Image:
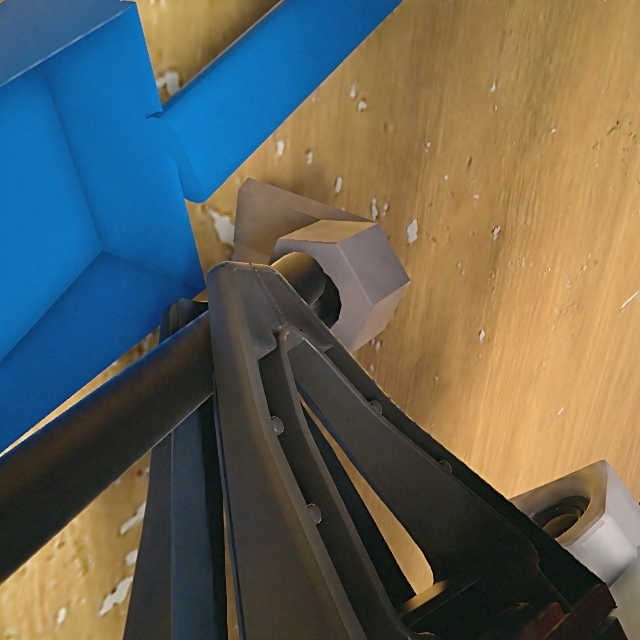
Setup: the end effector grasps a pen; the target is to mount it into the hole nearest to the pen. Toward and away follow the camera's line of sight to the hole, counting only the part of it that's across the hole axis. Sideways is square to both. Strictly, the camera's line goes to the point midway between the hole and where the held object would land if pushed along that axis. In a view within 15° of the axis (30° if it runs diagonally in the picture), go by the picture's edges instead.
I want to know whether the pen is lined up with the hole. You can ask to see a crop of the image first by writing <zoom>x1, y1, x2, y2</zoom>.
<zoom>180, 130, 390, 340</zoom>
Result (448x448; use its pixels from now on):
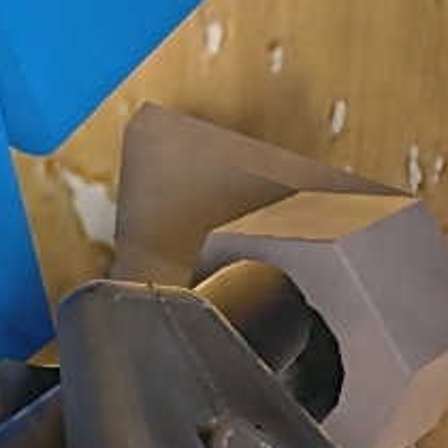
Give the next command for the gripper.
Tilt the pen's tail end 5.9° up in the image and 6.3° away from the camera, pivoting on its leading end. Move the pen 5 mm down in the image and 4 mm away from the camera. Then slide it straight in.
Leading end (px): (262, 311)
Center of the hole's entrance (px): (278, 361)
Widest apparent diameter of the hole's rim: 150 px
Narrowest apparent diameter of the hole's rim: 118 px
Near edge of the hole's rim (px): (333, 332)
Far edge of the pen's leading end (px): (219, 336)
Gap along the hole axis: 3 mm
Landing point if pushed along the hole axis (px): (280, 302)
